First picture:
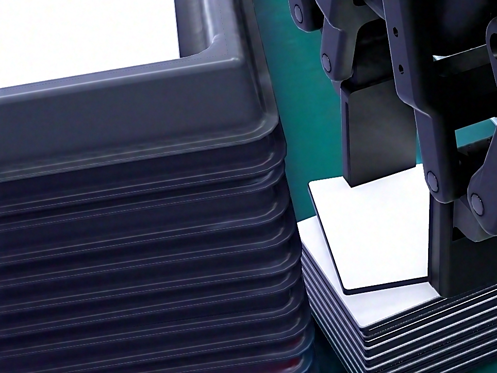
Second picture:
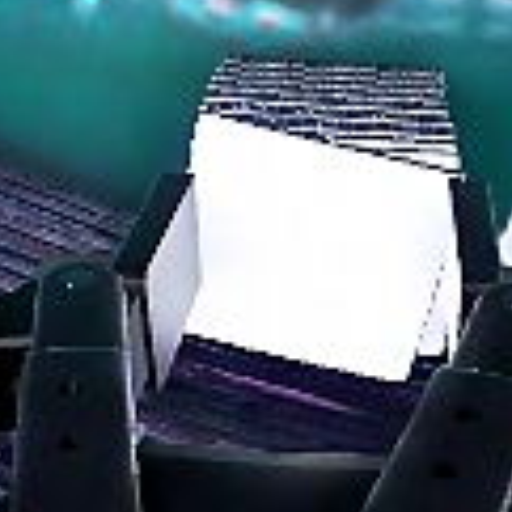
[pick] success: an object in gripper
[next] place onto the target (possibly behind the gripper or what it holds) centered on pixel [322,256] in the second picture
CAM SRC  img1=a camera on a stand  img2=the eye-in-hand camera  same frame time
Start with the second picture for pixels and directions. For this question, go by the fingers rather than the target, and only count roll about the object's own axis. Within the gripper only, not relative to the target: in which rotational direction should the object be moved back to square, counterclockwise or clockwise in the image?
Counterclockwise

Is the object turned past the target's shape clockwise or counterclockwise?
clockwise

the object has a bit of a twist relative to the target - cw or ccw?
cw

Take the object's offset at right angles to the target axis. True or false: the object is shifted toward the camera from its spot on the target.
True

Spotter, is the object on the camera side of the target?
Yes

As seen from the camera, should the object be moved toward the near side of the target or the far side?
far

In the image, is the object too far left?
Yes

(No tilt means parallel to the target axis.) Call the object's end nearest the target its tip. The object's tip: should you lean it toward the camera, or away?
toward
